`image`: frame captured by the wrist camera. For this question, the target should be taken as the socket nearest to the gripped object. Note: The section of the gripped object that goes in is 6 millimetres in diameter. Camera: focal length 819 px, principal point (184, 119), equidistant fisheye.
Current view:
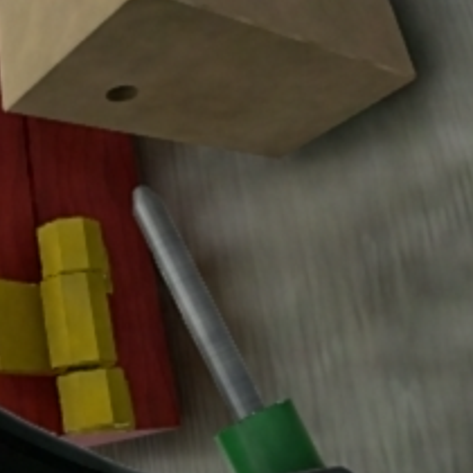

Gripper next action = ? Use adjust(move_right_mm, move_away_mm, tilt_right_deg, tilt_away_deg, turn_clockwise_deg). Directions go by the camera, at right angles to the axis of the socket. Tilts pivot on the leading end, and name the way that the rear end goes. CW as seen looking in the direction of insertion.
adjust(-0.1, -4.3, -14, 1, 0)
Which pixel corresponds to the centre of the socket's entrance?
(122, 93)
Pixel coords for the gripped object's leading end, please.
(139, 188)
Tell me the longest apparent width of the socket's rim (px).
34 px
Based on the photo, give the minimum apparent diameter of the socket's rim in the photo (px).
16 px
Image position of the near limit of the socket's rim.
(120, 85)
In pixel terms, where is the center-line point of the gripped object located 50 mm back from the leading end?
(256, 426)
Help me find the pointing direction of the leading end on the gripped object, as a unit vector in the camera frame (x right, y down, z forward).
[-0.42, -0.81, 0.41]
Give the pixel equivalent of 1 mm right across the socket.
5.1
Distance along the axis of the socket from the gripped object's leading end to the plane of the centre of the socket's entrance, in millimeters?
19 mm
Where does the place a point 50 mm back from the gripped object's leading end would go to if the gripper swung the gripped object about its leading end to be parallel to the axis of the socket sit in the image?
(188, 449)
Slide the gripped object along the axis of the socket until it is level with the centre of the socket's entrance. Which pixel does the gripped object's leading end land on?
(124, 103)
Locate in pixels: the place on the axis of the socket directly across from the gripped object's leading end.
(137, 180)
